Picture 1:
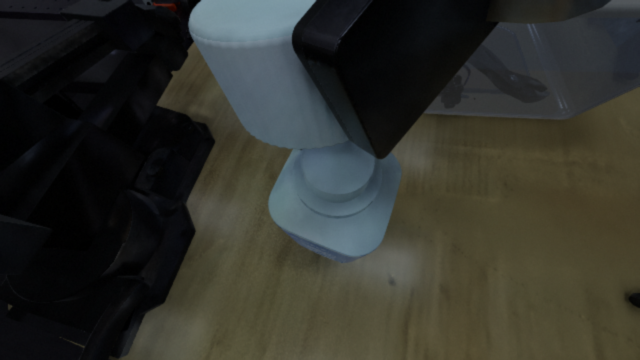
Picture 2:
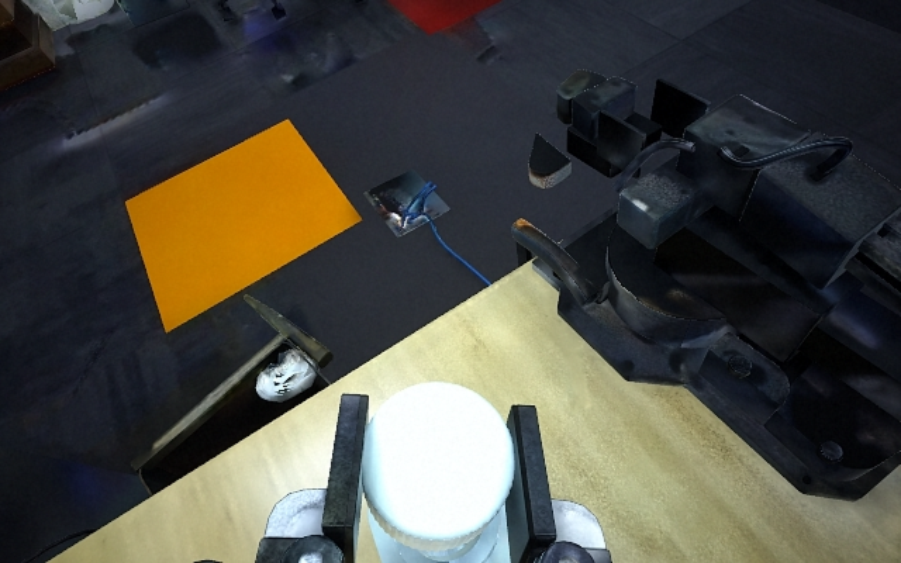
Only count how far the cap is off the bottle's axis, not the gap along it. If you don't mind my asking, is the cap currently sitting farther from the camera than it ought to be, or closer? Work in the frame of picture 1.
farther
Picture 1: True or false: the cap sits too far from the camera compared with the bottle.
True
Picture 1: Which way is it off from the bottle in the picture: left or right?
Left
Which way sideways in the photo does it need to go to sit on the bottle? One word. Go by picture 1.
right
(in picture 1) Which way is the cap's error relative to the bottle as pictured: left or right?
Left
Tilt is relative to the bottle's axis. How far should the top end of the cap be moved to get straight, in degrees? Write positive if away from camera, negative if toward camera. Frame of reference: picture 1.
-12°
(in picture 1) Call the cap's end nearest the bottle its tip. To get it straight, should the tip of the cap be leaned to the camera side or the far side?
Lean it 12° to the far side.
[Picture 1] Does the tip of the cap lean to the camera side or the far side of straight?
It leans to the camera side, by 12°.
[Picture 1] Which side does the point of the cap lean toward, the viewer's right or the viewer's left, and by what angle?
The viewer's right, 8°
